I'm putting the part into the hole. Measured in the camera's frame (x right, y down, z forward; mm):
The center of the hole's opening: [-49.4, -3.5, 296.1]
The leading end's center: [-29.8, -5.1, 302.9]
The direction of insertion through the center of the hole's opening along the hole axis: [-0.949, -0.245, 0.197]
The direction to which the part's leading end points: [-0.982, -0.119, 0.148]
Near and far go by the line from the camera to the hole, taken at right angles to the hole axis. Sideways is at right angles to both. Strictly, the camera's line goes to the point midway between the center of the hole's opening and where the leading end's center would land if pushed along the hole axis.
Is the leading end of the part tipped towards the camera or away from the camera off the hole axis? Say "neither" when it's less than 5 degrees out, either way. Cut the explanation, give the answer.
neither
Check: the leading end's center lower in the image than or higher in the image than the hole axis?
Higher
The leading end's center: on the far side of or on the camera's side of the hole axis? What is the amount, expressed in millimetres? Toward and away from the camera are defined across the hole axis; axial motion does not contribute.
Far side, 10.2 mm
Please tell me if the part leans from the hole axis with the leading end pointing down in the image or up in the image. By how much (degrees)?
Down, 8 degrees
